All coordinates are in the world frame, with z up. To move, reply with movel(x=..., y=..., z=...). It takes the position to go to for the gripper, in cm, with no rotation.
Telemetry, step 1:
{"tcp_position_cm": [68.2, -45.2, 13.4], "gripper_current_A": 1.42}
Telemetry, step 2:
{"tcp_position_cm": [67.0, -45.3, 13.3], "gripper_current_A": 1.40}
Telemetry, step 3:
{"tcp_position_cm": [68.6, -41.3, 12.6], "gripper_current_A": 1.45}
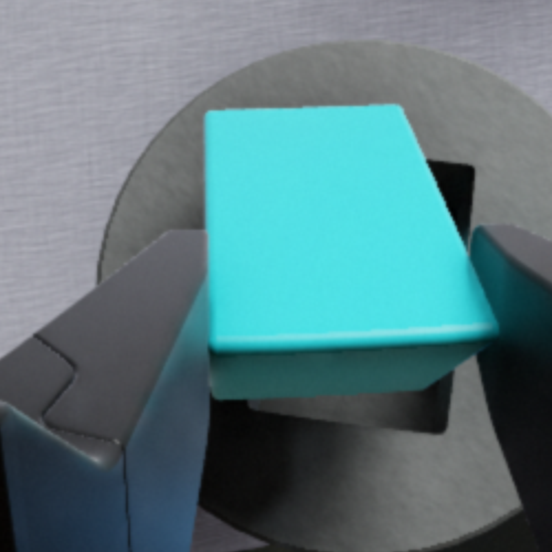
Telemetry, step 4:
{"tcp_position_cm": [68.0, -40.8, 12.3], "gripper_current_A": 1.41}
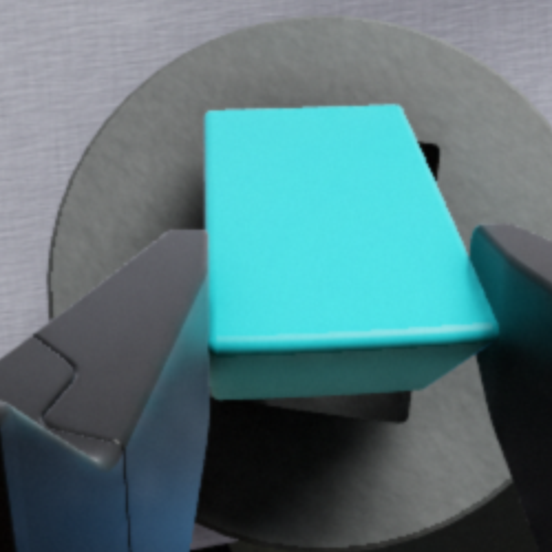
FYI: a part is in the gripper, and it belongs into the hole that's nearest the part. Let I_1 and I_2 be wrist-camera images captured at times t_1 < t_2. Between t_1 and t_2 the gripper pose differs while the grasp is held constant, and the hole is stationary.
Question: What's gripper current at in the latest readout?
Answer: 1.41 A
